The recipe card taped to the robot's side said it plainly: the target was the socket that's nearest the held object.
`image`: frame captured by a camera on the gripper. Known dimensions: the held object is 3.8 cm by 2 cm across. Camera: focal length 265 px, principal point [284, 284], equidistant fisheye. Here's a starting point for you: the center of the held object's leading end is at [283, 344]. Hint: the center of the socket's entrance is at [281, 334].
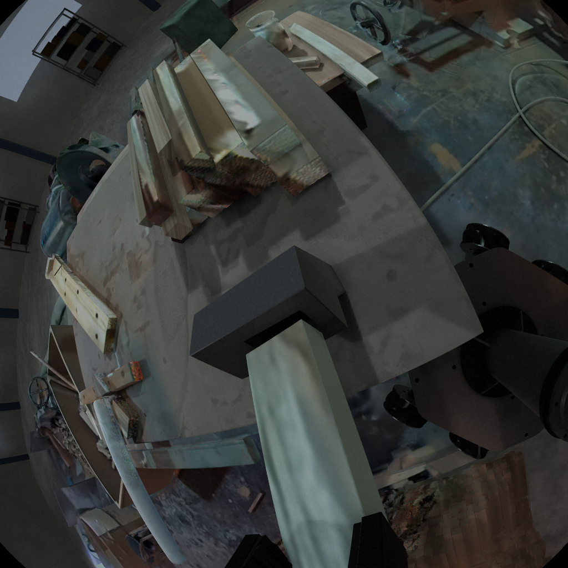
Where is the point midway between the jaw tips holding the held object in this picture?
[323, 550]
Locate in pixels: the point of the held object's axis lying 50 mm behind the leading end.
[307, 434]
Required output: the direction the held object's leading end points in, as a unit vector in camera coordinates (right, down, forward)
[-0.21, -0.68, 0.71]
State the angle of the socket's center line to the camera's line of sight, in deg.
55°
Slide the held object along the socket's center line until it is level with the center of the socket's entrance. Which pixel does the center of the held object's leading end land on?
[282, 334]
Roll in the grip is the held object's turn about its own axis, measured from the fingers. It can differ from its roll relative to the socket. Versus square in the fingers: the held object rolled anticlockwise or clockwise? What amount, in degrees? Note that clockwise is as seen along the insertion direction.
anticlockwise, 7°
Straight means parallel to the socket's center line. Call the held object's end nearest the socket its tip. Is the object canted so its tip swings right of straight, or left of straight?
Left
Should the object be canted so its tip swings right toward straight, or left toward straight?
Right
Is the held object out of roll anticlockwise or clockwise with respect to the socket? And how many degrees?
anticlockwise, 1°
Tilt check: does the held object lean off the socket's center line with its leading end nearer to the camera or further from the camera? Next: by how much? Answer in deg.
0°
